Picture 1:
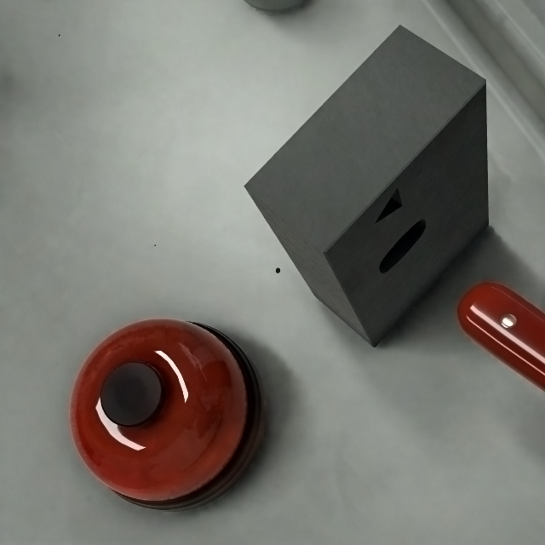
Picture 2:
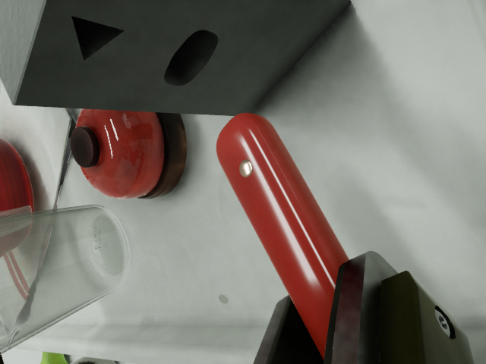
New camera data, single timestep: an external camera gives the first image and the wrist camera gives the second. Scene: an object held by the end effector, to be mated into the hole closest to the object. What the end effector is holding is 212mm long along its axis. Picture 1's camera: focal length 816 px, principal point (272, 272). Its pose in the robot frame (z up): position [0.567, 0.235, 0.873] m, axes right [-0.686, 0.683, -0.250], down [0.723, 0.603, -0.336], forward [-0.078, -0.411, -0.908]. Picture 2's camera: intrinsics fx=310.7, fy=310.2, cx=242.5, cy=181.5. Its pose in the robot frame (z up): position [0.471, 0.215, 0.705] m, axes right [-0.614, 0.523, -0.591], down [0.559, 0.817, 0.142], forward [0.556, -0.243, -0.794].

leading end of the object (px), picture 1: (465, 295)
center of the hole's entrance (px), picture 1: (402, 246)
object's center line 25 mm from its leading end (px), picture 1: (532, 344)
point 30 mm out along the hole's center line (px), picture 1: (478, 306)
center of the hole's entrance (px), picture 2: (190, 60)
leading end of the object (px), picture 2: (233, 122)
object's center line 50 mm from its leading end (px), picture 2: (321, 285)
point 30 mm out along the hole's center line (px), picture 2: (241, 135)
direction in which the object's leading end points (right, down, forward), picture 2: [-0.42, -0.83, 0.37]
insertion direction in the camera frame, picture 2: [-0.52, -0.82, 0.24]
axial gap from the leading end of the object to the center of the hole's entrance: 25 mm
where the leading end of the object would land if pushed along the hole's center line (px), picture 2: (191, 59)
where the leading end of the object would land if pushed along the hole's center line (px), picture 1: (403, 246)

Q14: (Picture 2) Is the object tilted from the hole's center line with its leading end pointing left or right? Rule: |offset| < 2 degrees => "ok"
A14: right

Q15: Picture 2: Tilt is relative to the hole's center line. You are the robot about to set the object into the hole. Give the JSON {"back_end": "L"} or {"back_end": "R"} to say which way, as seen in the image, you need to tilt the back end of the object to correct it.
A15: {"back_end": "R"}

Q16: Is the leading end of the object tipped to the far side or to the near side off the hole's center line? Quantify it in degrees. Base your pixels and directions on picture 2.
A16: far side, 8 degrees
